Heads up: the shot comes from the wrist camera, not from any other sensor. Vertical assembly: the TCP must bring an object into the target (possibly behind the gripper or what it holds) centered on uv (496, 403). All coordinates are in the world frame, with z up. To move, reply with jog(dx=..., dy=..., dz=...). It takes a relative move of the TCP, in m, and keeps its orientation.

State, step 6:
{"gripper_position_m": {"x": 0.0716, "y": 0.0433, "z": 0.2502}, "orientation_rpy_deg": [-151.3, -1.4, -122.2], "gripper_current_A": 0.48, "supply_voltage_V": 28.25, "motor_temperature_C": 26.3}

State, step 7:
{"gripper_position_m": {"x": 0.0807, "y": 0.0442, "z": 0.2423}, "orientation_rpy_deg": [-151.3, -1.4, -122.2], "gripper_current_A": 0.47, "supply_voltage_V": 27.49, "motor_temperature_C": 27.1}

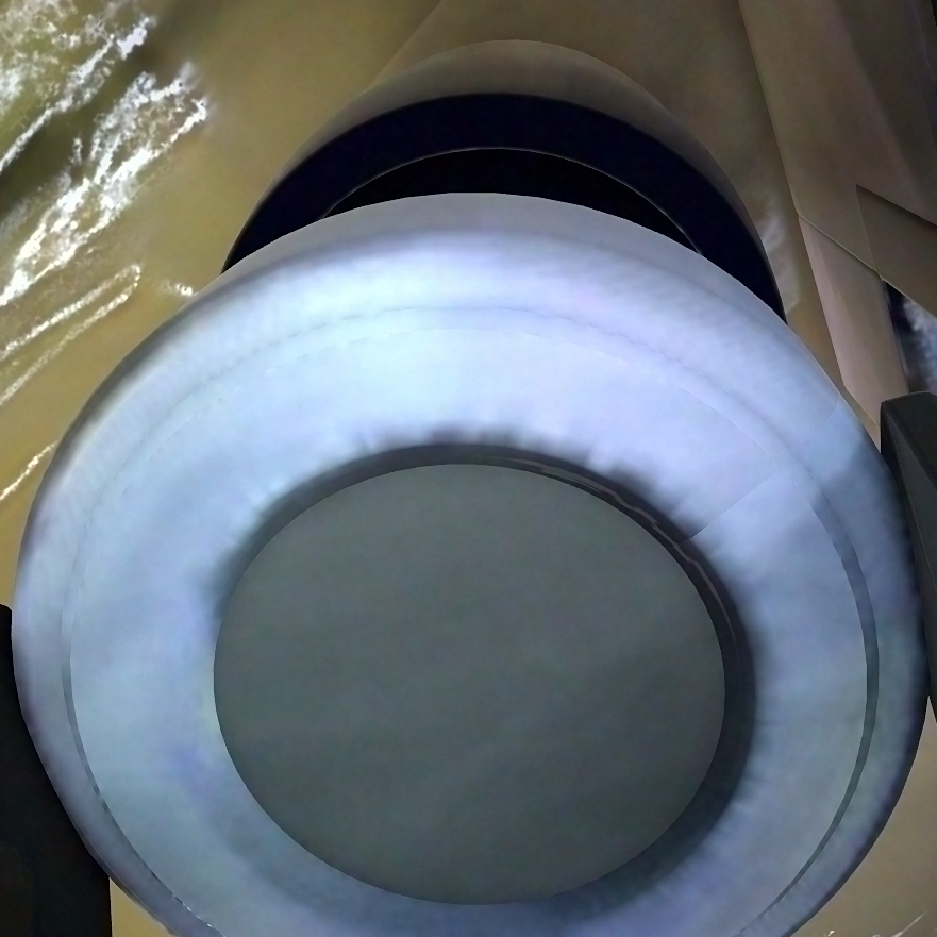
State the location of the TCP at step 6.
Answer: {"x": 0.0716, "y": 0.0433, "z": 0.2502}
